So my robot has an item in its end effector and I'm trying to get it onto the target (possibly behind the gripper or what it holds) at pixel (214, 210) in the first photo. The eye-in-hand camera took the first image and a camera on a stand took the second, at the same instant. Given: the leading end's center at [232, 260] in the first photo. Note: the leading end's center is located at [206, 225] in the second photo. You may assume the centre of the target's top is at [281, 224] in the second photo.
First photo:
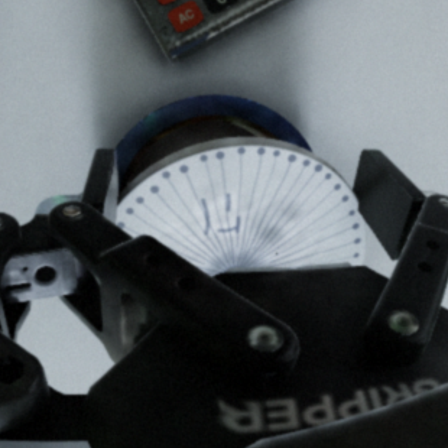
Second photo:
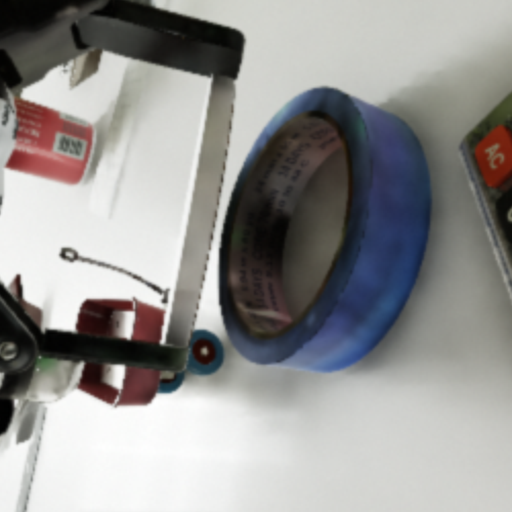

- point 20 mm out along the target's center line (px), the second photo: [230, 209]
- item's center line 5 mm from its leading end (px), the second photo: [191, 223]
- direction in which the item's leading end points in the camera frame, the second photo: [0.96, 0.18, 0.20]
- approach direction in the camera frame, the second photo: [0.83, 0.20, 0.52]
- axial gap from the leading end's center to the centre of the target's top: 20.8 mm
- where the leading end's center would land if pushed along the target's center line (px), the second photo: [257, 239]
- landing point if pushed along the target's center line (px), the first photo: [224, 246]
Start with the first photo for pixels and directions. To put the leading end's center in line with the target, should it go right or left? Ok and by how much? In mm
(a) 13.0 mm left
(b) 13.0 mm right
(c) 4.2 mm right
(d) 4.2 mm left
d
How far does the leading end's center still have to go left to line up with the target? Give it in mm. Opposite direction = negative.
4.2
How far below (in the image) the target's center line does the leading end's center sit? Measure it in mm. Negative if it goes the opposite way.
15.6
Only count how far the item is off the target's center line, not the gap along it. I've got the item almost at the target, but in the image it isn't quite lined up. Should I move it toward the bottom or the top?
top
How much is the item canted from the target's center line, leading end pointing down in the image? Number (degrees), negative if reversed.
-20
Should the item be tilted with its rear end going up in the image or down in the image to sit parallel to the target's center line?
up
